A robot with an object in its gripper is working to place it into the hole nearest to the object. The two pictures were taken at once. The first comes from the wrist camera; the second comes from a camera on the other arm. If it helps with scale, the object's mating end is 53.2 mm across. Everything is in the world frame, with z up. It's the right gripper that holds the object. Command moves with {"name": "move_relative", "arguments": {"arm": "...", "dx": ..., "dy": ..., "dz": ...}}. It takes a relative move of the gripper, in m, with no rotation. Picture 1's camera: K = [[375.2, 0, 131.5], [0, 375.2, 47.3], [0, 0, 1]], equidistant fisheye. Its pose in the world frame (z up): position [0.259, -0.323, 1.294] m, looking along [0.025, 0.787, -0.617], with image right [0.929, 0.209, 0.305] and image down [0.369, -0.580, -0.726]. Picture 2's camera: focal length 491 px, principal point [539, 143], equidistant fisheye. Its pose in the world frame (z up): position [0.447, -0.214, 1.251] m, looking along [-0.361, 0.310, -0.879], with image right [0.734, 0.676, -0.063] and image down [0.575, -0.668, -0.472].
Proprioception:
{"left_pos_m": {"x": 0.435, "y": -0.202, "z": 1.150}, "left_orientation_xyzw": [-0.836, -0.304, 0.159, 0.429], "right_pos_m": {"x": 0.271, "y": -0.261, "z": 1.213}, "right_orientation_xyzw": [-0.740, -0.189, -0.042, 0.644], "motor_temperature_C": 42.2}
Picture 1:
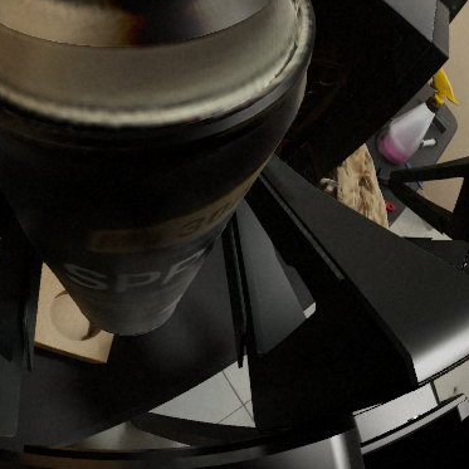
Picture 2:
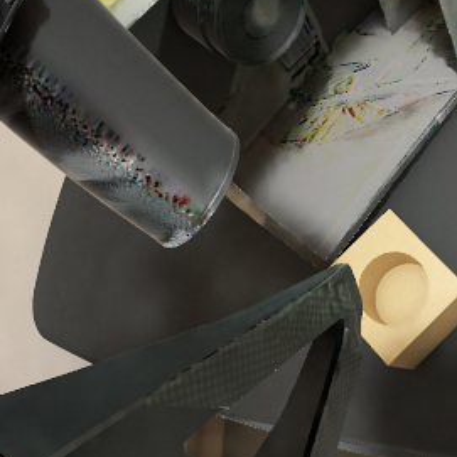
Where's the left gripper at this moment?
{"x": 0.435, "y": -0.202, "z": 1.150}
